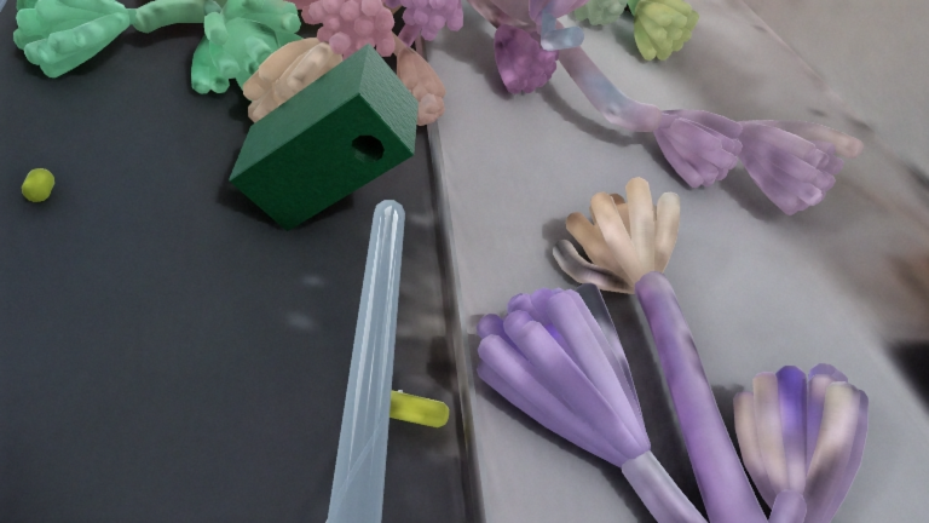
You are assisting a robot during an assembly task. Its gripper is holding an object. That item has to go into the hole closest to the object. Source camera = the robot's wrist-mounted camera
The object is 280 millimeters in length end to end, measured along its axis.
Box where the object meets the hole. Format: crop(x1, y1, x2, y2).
crop(250, 90, 480, 320)
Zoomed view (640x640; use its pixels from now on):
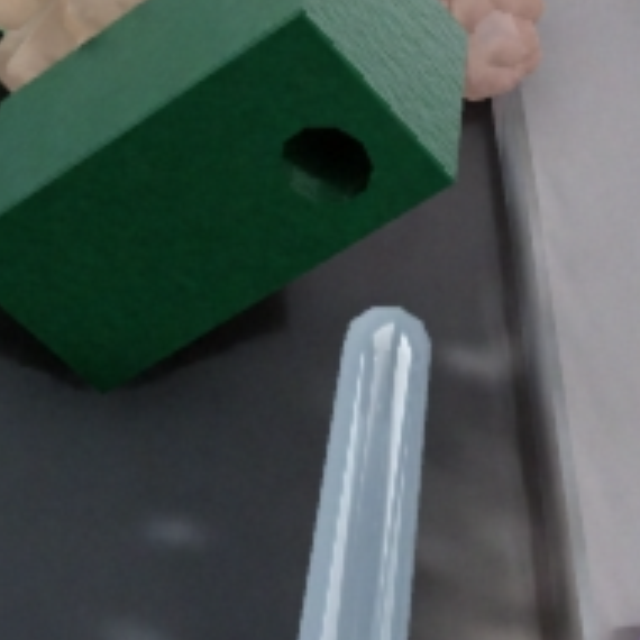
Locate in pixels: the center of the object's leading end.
(389, 329)
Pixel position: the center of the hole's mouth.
(326, 165)
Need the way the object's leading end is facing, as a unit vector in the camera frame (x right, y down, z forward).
[-0.03, -0.56, 0.83]
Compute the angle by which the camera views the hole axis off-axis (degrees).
35°
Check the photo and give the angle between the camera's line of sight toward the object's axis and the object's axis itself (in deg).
30°
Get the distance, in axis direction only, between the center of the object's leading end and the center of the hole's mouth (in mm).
19.4 mm
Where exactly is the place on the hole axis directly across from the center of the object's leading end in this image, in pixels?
(301, 302)
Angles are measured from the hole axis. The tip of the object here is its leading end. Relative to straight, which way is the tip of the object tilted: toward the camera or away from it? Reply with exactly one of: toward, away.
away
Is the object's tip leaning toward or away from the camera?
It's leaning away from the camera.
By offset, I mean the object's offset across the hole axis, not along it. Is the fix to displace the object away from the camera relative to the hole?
No
